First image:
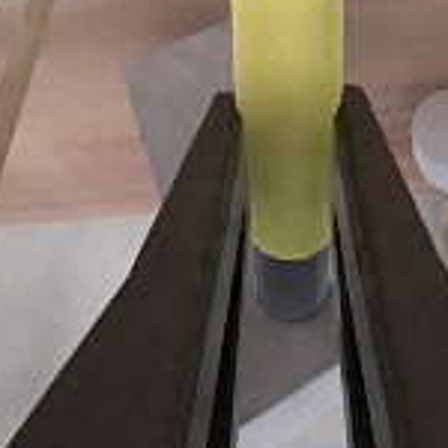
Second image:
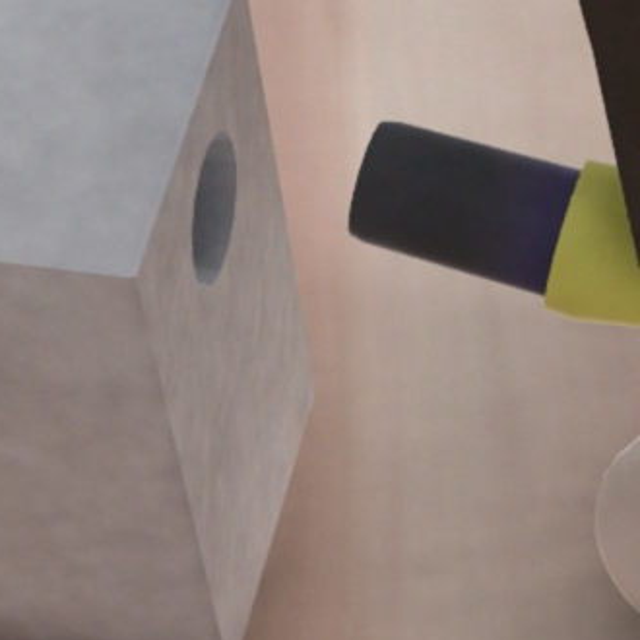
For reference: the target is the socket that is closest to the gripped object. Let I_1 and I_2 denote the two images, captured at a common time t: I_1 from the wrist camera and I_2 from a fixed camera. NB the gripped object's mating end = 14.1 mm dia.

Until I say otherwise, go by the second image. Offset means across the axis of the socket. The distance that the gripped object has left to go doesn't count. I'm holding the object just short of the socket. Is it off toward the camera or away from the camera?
It's off toward the camera.
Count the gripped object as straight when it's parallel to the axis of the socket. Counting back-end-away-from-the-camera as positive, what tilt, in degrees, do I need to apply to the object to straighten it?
-3 degrees
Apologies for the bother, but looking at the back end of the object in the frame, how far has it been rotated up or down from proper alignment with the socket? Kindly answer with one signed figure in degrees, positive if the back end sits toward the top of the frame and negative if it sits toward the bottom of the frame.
-9°
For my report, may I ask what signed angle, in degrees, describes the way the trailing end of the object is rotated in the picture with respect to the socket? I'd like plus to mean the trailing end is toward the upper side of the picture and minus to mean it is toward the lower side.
-9°
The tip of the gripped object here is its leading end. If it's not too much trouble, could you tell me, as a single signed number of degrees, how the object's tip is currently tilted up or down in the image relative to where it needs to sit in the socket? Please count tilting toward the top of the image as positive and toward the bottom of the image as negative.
+9°
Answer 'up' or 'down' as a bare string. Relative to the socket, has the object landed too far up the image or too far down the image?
up
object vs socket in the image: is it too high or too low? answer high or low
high
